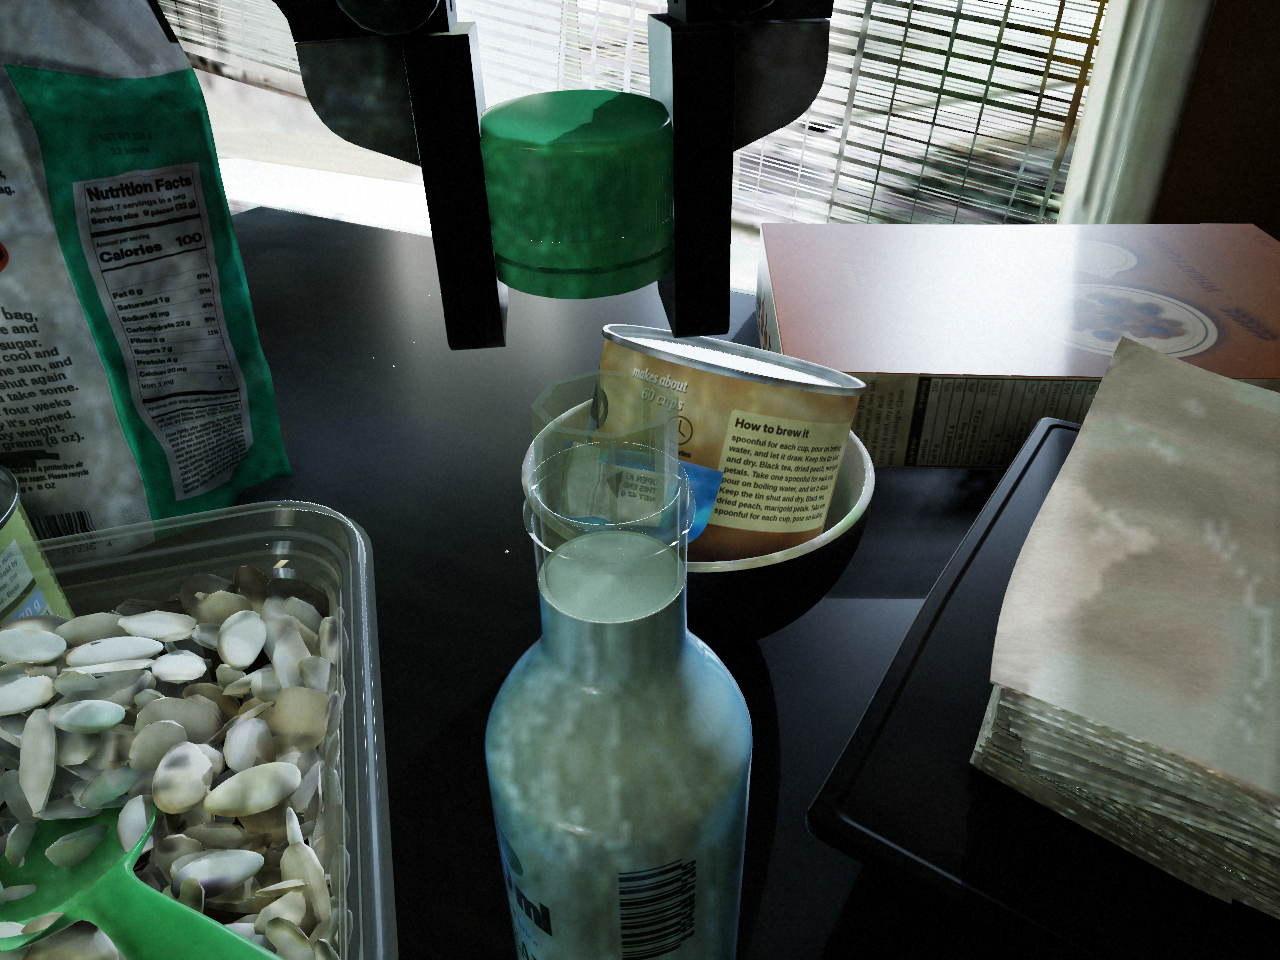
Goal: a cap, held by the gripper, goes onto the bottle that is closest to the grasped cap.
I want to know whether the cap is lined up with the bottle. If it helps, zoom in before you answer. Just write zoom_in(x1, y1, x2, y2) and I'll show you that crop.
zoom_in(190, 50, 740, 600)
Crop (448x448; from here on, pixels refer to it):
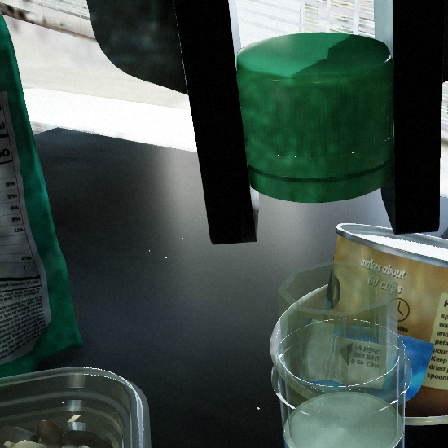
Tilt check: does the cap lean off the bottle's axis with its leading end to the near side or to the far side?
far side
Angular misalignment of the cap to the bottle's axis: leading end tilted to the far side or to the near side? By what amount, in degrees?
5° to the far side
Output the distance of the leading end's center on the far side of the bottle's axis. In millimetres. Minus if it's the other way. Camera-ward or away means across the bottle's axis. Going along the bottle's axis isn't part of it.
5.2
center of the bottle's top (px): (338, 286)
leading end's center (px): (320, 169)
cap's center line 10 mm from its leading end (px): (316, 108)
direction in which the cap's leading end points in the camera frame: [0.02, 0.79, 0.61]
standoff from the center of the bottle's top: 19.1 mm
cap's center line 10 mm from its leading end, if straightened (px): (317, 106)
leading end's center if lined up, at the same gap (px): (333, 179)
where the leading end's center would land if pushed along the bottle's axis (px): (325, 273)
